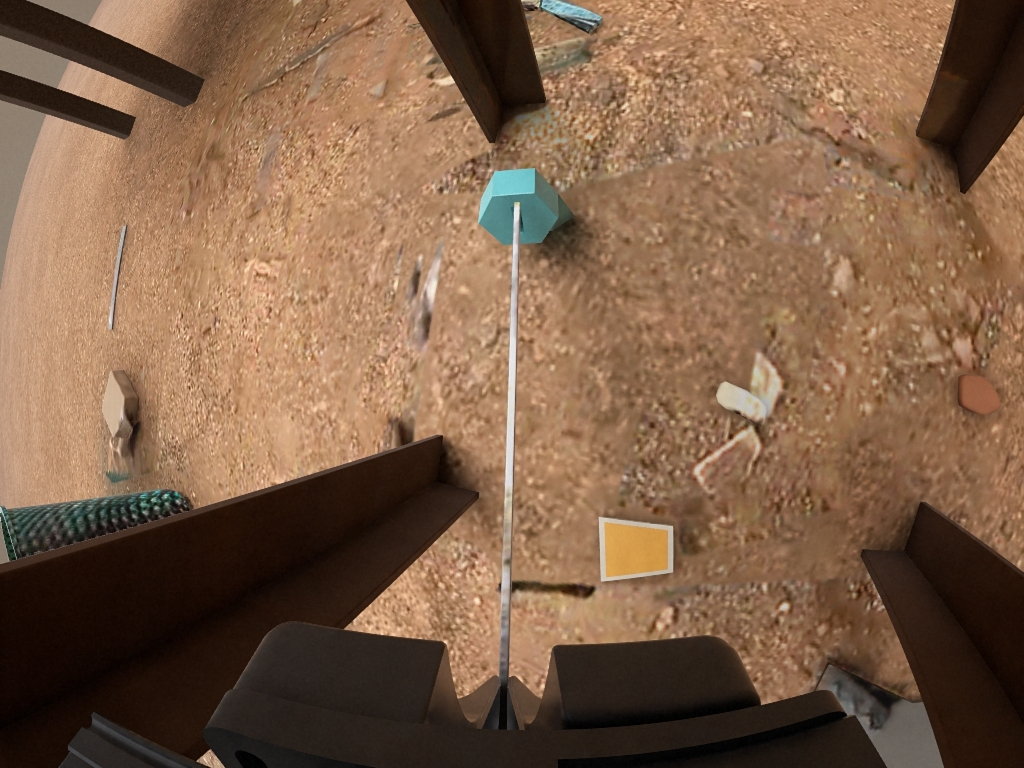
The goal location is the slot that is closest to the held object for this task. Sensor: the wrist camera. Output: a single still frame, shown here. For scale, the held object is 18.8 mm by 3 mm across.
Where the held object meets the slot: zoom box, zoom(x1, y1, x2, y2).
zoom(430, 130, 610, 310)
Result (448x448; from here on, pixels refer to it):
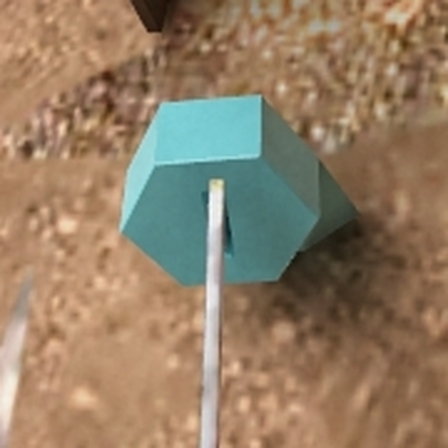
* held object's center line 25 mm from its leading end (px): (214, 299)
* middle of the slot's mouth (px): (218, 225)
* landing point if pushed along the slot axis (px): (218, 186)
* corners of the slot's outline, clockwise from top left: (200, 191), (223, 189), (235, 257), (214, 258)
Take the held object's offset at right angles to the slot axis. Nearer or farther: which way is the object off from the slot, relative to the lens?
Nearer
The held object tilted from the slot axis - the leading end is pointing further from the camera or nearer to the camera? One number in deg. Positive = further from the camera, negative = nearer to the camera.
1.7
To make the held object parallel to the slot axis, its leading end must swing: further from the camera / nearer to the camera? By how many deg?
1.7 degrees nearer
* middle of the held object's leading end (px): (217, 213)
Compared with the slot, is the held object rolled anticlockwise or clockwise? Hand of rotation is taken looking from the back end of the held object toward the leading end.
clockwise
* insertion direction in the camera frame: [0.04, -0.90, 0.44]
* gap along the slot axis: 8 mm
